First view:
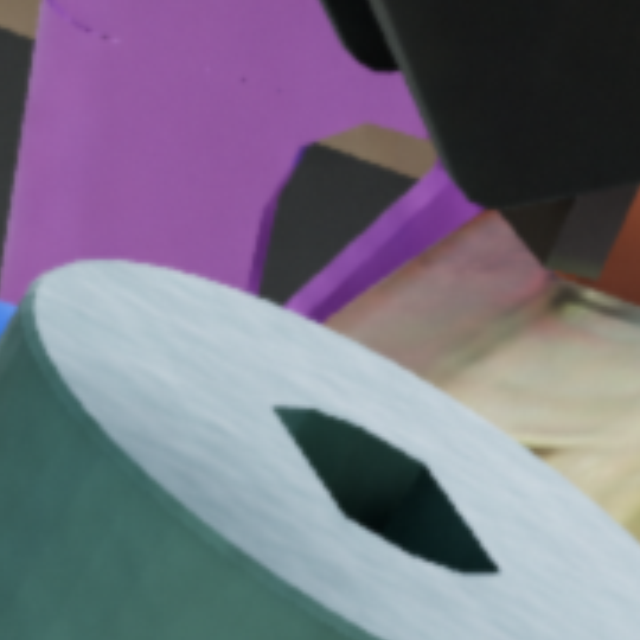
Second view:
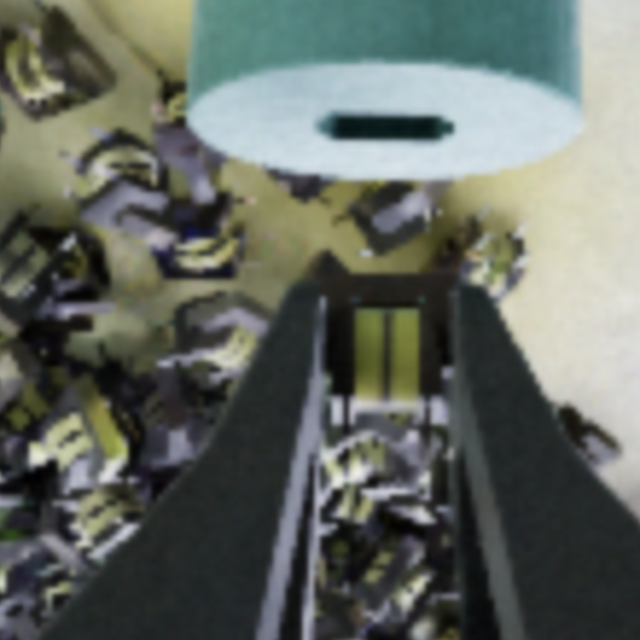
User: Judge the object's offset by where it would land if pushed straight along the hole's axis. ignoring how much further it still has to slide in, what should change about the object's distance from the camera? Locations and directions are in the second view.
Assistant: make it farther
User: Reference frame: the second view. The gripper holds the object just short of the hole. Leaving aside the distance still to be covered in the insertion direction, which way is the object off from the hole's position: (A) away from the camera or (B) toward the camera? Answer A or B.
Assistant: B
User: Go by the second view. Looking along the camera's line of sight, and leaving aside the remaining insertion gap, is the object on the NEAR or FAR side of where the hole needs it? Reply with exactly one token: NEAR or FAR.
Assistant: NEAR
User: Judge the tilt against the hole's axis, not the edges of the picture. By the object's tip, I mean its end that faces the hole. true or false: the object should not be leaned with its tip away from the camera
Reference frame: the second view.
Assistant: true
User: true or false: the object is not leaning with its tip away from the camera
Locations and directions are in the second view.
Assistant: false
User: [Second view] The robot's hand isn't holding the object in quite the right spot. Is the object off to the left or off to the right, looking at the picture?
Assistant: It's off to the right.
